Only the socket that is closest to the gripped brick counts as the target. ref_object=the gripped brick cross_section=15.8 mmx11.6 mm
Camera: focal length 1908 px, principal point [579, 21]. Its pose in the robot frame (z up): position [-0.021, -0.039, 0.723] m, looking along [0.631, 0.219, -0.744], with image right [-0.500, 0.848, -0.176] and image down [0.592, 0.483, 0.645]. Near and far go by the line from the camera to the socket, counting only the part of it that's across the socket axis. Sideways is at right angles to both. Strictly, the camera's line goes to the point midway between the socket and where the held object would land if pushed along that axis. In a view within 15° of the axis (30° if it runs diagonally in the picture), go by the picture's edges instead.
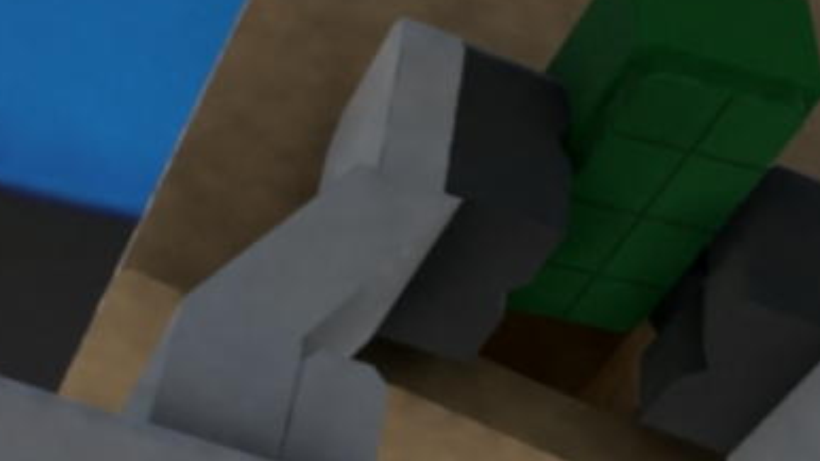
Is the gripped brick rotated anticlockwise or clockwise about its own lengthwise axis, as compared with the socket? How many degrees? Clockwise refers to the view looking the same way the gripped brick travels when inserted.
15° anticlockwise
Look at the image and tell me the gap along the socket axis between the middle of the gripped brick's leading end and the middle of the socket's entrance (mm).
3.0
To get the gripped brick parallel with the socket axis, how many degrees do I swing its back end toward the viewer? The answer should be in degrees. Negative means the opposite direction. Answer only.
2
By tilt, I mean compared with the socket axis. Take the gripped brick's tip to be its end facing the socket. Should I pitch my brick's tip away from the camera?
Yes.
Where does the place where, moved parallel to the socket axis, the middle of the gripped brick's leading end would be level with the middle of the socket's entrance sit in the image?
[534, 291]
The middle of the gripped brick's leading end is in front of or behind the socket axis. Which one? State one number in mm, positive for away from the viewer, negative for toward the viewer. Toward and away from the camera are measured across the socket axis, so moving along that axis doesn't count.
0.7
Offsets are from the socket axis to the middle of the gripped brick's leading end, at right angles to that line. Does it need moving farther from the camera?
No.
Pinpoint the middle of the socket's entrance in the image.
[553, 313]
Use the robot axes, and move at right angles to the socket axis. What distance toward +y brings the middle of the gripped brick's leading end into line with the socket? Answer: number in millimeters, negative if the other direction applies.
2.1
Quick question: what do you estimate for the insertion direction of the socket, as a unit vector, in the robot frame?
[1.00, 0.08, 0.00]
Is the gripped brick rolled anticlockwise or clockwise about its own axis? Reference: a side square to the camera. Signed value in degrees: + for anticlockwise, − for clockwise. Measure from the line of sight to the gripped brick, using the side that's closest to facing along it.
32
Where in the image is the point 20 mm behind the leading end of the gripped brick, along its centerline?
[657, 125]
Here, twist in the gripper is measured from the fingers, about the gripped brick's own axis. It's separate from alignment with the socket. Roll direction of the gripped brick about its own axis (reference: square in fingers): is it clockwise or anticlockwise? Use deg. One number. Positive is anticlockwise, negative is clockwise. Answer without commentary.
8
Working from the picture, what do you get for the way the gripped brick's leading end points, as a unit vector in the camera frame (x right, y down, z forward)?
[-0.43, 0.65, 0.63]
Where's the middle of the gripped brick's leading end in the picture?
[549, 272]
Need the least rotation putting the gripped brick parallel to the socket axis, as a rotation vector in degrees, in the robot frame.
[0, 2, 0]
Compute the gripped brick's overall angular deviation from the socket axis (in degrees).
2
